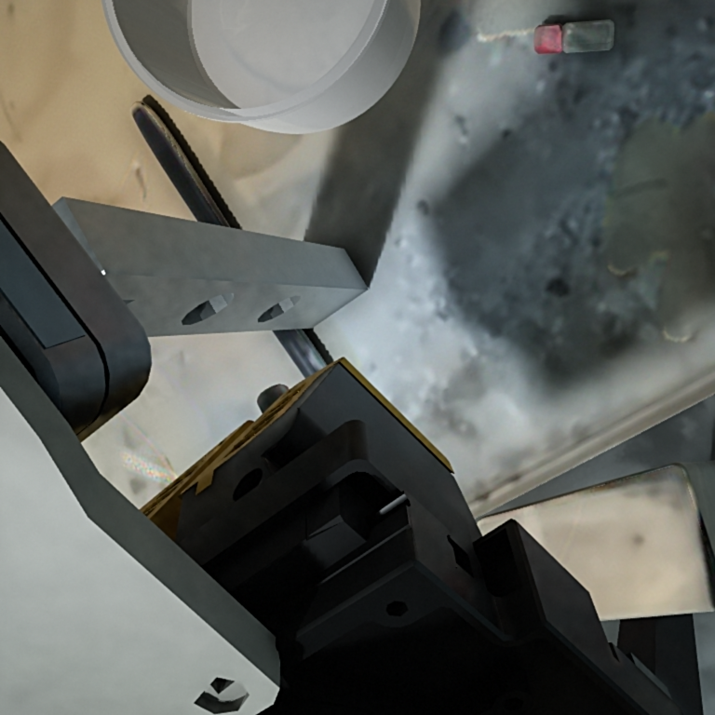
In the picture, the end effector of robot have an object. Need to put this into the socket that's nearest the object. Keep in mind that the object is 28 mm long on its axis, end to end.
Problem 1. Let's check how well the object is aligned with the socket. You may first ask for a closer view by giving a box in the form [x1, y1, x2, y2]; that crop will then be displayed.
[120, 240, 300, 420]
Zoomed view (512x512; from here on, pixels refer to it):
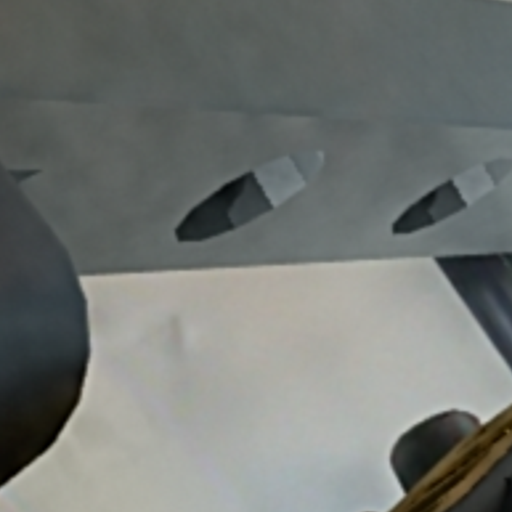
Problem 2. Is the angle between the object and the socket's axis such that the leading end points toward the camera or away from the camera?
Away
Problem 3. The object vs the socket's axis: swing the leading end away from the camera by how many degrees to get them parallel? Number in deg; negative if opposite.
-11
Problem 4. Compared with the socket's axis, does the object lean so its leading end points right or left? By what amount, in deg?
Right, 2 degrees
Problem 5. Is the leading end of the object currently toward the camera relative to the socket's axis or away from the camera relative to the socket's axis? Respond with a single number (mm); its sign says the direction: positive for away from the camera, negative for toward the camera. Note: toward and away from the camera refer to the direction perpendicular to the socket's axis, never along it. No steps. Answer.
-1
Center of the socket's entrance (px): [250, 196]
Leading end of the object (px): [428, 432]
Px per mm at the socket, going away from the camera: 3.2
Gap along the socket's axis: 25 mm
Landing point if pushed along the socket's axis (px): [281, 177]
